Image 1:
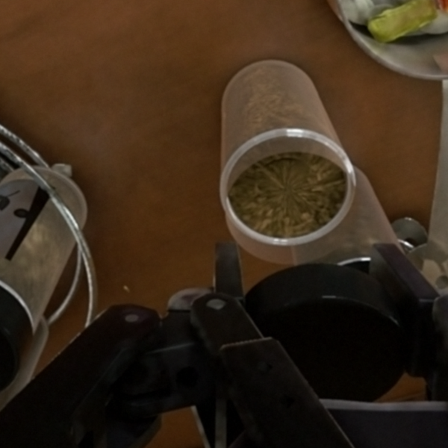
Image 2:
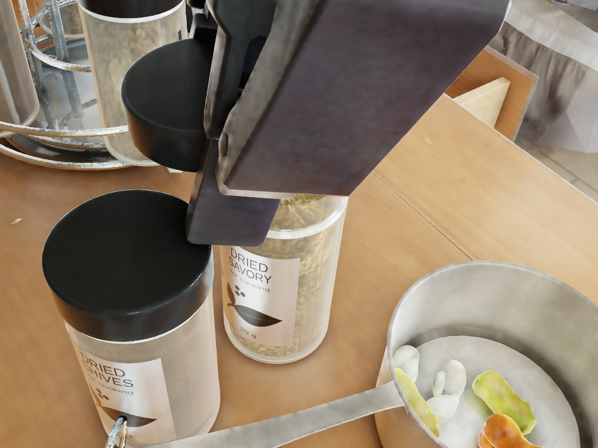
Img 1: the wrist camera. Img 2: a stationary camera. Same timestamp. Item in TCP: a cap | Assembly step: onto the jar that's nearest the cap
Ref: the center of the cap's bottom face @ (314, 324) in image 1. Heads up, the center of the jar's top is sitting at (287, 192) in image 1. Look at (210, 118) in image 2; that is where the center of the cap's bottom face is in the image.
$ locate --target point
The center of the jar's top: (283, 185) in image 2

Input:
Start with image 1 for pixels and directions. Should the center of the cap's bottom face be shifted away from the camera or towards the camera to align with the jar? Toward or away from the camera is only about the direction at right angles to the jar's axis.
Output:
towards

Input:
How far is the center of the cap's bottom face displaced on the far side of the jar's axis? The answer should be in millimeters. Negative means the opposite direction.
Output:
23.2

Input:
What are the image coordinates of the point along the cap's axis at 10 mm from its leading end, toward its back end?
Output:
(320, 353)

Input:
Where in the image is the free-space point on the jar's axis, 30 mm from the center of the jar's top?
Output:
(299, 250)

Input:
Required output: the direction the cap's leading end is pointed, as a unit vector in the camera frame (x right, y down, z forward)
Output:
[0.04, -0.47, 0.88]

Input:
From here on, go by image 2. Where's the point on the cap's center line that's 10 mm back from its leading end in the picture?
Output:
(207, 88)

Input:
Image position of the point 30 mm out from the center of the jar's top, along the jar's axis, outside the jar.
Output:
(286, 110)

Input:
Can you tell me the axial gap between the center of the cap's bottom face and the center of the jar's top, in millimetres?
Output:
33.3 mm

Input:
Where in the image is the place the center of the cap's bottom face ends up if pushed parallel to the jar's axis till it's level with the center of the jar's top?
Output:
(215, 203)

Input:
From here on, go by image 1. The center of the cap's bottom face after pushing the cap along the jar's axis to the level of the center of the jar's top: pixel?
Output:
(299, 250)

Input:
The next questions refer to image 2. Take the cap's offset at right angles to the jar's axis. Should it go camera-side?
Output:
No.

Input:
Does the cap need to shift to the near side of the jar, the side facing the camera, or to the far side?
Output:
far
